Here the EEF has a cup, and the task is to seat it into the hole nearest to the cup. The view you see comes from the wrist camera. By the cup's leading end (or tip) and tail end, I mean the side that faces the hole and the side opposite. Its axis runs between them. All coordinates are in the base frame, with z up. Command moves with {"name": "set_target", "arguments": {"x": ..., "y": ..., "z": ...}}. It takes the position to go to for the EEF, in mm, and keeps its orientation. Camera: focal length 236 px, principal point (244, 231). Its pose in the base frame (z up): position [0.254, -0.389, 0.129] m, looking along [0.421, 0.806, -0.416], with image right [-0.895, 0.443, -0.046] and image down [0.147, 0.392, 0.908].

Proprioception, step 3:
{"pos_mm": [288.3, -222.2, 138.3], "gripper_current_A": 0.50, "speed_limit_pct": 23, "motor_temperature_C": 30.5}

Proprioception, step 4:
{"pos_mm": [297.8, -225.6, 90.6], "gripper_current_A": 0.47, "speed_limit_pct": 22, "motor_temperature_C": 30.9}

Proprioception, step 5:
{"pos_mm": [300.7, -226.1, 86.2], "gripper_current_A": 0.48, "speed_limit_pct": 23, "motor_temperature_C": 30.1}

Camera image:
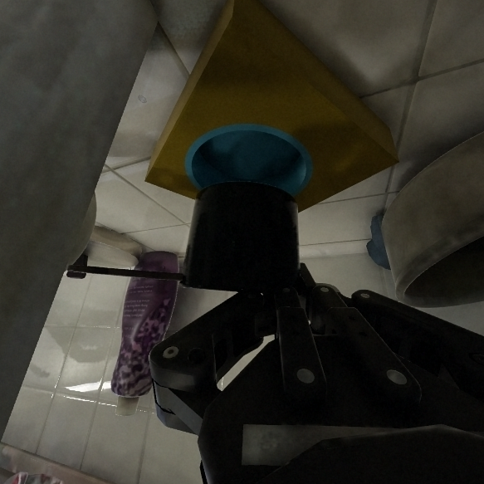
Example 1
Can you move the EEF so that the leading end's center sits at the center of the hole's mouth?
{"name": "set_target", "arguments": {"x": 294.2, "y": -237.9, "z": 74.5}}
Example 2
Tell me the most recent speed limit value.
23%
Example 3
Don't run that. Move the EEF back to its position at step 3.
{"name": "set_target", "arguments": {"x": 288.3, "y": -222.2, "z": 138.3}}
